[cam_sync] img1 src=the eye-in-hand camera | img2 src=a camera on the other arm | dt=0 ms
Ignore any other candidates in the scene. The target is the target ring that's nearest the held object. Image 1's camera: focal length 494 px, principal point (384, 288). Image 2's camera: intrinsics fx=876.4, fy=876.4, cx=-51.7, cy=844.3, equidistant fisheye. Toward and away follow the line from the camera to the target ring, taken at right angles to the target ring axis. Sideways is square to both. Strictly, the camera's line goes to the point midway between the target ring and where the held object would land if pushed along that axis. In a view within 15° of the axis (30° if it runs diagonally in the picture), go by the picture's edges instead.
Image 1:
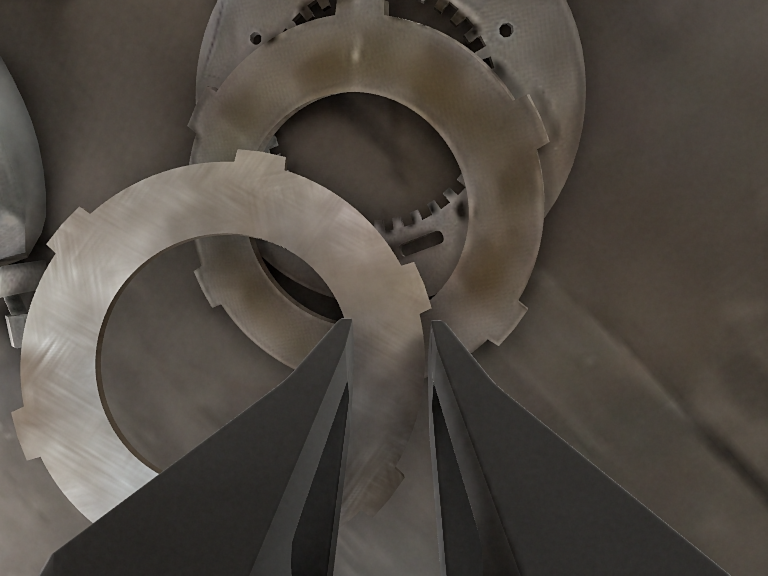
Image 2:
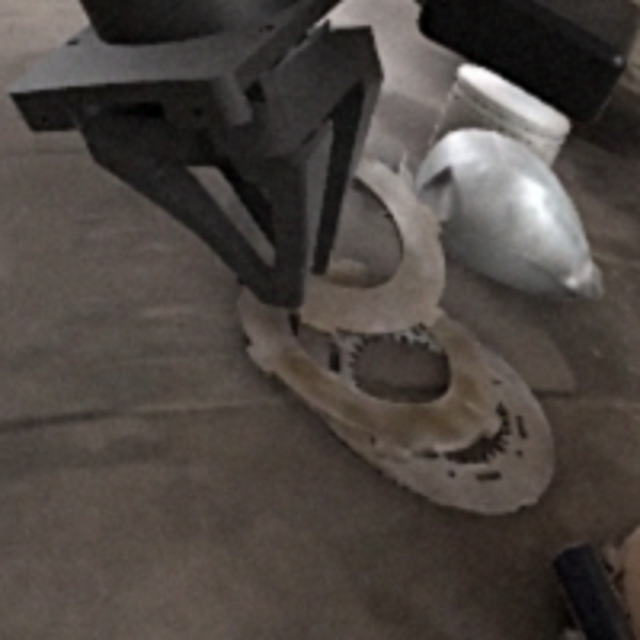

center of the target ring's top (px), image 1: (349, 214)
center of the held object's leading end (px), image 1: (226, 358)
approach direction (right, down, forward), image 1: [0.23, -0.18, 0.96]
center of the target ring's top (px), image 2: (373, 341)
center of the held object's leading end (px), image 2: (324, 221)
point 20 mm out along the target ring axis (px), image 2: (393, 299)
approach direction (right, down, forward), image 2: [0.02, 0.28, 0.96]
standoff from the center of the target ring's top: 21.6 mm
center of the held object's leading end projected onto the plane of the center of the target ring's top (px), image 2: (308, 266)
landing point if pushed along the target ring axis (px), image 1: (267, 334)
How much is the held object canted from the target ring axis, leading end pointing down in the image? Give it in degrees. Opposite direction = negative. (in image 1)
8
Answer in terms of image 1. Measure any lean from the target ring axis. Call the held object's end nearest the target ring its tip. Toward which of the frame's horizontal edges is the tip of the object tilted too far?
Toward the bottom edge
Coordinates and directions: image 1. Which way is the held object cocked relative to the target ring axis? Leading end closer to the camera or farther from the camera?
farther
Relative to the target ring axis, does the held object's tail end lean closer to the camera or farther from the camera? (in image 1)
closer
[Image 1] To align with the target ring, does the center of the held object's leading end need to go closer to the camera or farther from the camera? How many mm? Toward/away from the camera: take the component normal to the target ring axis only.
closer, 36.7 mm
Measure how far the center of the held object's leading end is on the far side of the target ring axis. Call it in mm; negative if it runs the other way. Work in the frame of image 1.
36.7
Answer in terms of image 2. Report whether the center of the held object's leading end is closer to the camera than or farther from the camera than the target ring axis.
farther
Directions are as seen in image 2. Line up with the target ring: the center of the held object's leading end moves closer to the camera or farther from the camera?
closer
